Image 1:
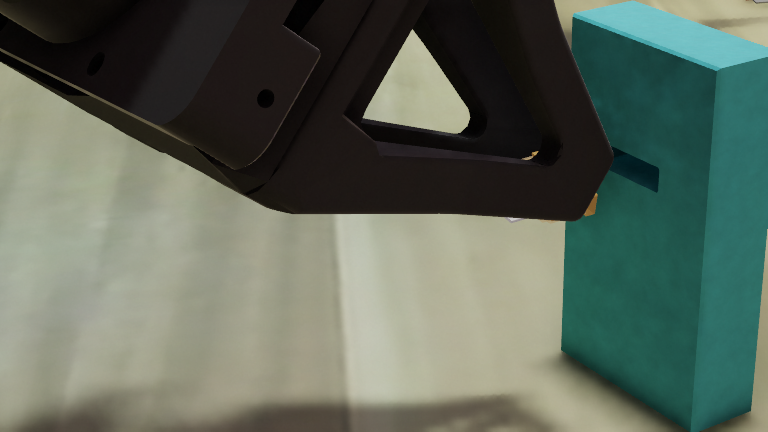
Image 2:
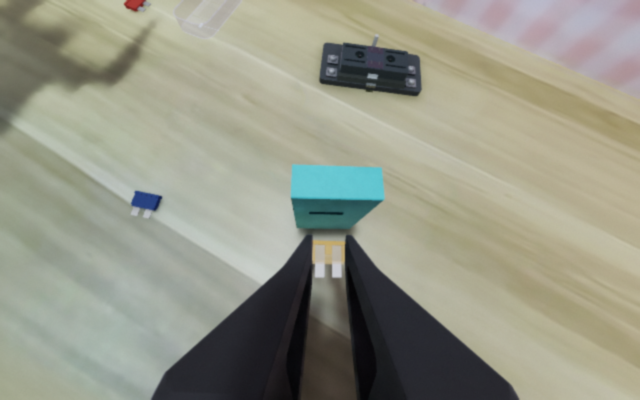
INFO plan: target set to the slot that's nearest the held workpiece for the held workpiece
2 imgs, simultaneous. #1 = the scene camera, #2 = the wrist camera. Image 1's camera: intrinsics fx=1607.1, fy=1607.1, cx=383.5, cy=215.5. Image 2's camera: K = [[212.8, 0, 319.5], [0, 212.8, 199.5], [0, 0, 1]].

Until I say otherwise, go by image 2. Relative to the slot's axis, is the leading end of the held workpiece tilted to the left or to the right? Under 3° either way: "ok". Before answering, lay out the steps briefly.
Leading end at x=328, y=241
10 mm back along its center line: x=328, y=260
If it were straight, that would be at x=328, y=260
The difference has a component of 0.2 px to the left
At about 1.94 px/mm, that's 0.2 / 1.94 = 0.1 mm
Its rear end leans asin(0.1 / 10) = 1° that way, so its leading end points to the right
Answer: ok
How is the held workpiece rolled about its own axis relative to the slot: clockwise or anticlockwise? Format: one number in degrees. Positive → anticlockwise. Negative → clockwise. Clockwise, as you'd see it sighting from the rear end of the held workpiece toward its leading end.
-9
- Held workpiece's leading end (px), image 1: x=566, y=181
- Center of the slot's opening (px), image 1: x=625, y=165
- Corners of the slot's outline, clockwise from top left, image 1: x=594, y=138, x=659, y=168, x=657, y=193, x=593, y=162
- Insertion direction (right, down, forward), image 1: [0.84, -0.23, 0.49]
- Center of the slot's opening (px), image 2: x=326, y=213
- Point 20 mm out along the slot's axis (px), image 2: x=326, y=250
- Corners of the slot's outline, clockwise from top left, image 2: x=309, y=211, x=344, y=212, x=342, y=214, x=308, y=214
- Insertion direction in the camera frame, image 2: [0.00, -0.95, 0.30]
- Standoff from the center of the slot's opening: 15.3 mm
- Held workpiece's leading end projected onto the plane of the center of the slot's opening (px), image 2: x=328, y=213
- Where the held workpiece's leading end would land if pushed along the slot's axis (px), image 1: x=628, y=164
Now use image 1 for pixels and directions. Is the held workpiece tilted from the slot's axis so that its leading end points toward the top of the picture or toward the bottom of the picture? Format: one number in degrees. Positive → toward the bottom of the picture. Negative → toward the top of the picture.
0
